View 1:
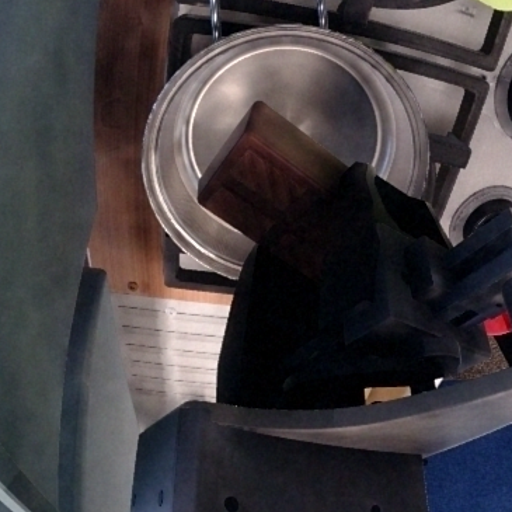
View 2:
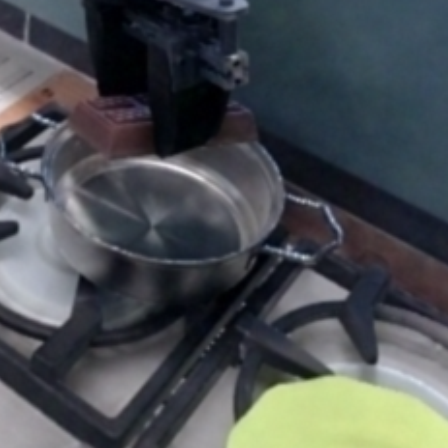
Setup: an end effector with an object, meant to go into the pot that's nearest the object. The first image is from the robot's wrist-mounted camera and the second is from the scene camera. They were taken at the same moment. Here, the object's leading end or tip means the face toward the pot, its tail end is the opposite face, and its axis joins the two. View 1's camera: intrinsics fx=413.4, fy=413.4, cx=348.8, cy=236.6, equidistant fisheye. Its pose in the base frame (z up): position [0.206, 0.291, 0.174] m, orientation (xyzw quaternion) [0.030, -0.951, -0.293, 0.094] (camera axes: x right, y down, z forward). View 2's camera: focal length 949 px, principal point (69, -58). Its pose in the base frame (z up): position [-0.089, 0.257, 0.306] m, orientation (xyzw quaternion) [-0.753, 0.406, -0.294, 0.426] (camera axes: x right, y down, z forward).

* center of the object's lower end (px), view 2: (162, 133)
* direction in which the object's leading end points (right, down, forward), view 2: [-0.10, 0.98, 0.19]
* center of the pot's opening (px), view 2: (161, 171)
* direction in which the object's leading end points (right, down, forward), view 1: [0.11, -0.65, 0.75]
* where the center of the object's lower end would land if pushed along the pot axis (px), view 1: (316, 173)
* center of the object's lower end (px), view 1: (326, 215)
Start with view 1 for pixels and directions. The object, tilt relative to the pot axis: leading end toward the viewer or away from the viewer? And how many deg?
toward, 5°
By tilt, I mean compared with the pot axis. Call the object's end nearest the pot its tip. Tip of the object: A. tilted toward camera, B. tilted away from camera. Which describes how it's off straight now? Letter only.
A
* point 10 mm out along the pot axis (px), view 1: (287, 188)
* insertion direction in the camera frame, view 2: [-0.10, 0.88, 0.46]
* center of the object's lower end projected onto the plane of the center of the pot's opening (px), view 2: (153, 186)
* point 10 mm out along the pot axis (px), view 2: (165, 152)
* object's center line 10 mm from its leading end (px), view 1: (320, 238)
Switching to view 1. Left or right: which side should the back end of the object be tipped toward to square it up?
Right
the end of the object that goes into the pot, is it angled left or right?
right
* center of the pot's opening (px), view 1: (286, 174)
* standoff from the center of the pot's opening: 26.9 mm
